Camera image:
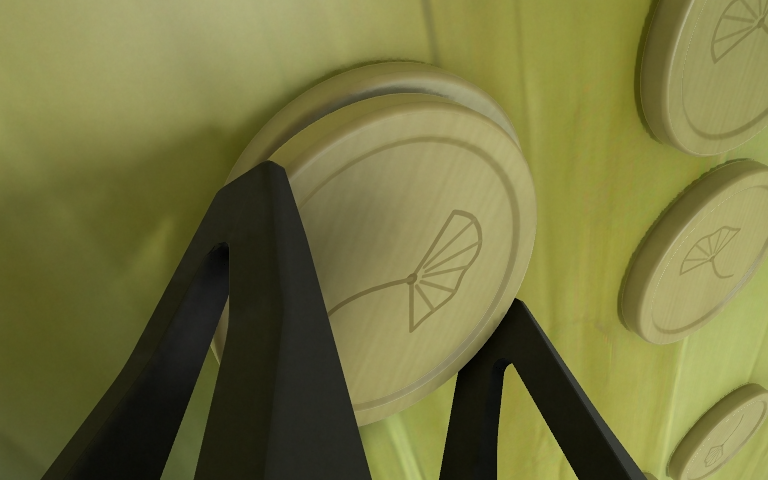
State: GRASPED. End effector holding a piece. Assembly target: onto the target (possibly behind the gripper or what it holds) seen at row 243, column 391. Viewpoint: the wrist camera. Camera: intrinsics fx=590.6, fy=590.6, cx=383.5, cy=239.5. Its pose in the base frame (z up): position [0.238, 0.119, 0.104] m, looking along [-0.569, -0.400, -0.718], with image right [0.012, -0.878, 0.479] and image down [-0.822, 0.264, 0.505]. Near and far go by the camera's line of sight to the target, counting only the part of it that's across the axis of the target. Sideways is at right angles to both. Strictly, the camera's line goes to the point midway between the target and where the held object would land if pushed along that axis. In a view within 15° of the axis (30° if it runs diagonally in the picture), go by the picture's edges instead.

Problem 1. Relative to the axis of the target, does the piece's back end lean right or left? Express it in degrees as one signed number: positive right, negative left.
+3.6
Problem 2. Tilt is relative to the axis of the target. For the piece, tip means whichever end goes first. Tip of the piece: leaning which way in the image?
Left
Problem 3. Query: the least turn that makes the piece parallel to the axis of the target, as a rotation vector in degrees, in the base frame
[-2, -3, 0]
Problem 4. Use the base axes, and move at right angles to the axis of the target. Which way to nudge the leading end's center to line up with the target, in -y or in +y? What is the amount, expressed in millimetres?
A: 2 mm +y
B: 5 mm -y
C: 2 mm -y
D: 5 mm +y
B
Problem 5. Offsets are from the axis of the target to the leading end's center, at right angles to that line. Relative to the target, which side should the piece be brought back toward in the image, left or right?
Right
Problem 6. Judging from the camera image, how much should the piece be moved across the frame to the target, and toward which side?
6 mm toward the right
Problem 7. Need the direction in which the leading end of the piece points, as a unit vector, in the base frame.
[-0.05, 0.04, -1.00]
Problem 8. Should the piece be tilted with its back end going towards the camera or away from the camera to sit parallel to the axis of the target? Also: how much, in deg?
away, 1.1°
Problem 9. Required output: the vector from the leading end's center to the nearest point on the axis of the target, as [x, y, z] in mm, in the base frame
[2.2, -5.2, 0.0]
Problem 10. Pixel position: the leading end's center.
[377, 265]
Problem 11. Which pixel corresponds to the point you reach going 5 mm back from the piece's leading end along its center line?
[389, 276]
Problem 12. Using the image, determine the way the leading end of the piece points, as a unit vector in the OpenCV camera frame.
[-0.51, -0.45, 0.73]
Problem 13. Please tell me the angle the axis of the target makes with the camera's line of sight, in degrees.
44.8°
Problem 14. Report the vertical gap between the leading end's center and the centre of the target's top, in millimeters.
3 mm
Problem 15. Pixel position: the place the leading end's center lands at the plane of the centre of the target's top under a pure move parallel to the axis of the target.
[370, 257]
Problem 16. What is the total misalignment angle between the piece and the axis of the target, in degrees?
3.7°
